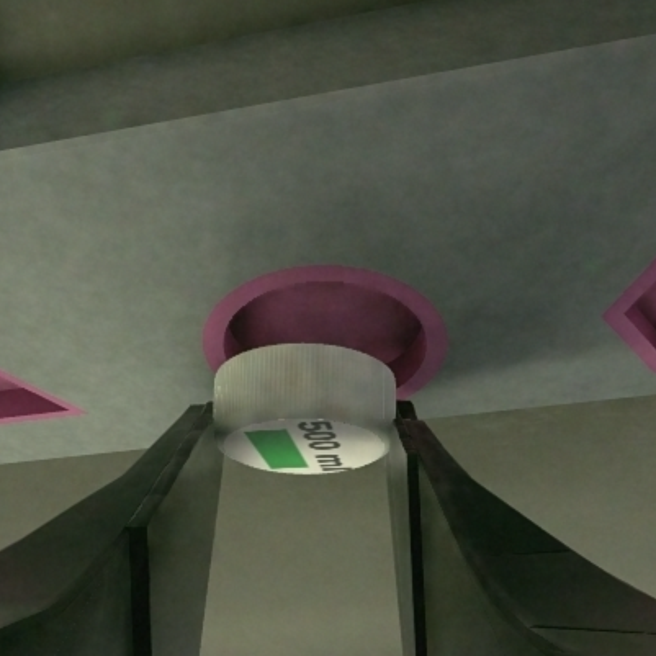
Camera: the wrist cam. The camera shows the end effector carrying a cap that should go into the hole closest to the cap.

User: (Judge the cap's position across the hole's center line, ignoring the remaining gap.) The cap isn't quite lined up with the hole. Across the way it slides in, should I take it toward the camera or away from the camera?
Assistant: toward
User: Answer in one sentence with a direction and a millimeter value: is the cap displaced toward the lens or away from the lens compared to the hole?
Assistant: It is displaced 2.4 mm away from the lens.
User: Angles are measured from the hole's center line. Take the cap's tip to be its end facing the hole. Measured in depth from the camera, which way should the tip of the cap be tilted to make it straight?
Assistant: Away from the camera
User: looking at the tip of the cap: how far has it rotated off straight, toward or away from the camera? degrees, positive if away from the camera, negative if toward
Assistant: -11°
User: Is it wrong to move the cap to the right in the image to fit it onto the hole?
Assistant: No
